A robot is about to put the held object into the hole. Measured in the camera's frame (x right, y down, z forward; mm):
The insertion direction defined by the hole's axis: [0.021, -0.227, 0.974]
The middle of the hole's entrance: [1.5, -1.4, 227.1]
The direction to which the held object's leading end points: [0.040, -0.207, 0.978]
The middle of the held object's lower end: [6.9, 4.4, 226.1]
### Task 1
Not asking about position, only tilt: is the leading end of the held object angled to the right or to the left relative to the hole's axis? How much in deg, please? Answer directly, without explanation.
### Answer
Right, 1°
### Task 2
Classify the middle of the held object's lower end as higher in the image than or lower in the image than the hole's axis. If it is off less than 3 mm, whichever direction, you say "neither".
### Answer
Lower
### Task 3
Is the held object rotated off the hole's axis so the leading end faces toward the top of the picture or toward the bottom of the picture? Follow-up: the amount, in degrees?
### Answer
Down, 1°
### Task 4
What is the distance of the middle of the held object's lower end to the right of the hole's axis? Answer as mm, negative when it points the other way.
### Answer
5.4
